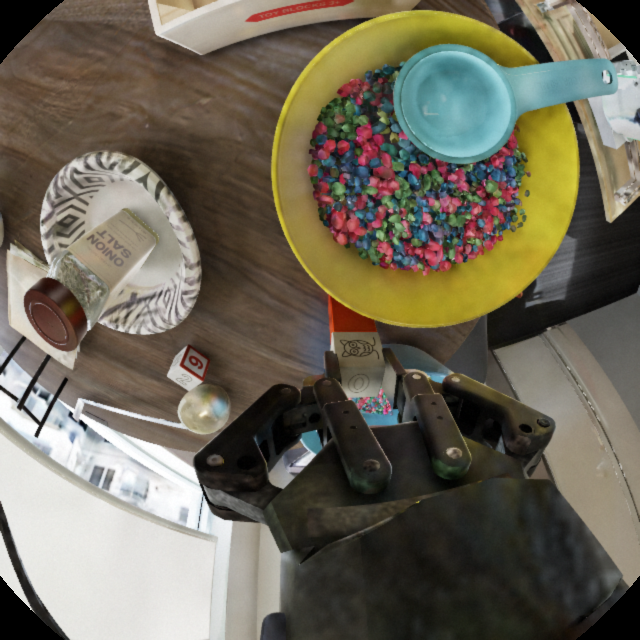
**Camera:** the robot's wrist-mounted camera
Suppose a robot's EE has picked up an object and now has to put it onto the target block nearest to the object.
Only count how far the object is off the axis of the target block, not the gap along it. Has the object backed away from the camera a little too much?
No

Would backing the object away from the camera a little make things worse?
No

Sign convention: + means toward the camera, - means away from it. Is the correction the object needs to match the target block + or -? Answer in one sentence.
The correction is -.
